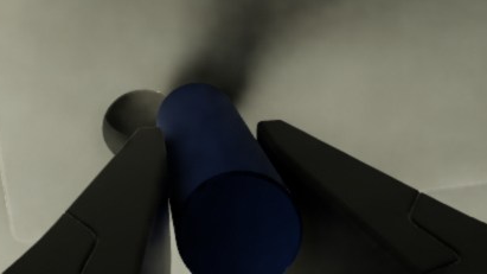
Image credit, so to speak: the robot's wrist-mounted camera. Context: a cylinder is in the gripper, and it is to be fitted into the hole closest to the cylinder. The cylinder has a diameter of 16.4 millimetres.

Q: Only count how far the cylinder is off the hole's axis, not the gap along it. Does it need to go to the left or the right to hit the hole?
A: left
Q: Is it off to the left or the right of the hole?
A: right
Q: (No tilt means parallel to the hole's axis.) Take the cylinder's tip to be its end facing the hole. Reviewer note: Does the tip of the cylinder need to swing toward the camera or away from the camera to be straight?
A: The tip needs to swing 8° toward the camera.
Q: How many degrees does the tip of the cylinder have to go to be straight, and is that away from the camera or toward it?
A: 8°, toward the camera
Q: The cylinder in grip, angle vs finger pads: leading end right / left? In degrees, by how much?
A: 1° left
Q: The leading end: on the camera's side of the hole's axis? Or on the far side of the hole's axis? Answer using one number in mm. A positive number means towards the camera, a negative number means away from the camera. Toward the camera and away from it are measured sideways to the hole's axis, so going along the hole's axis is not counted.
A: 0
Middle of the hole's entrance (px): [142, 127]
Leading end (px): [196, 121]
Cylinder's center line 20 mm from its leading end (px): [209, 155]
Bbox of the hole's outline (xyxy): [102, 89, 182, 164]
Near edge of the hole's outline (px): [131, 91]
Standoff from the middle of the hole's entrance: 5 mm
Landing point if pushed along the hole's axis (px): [192, 112]
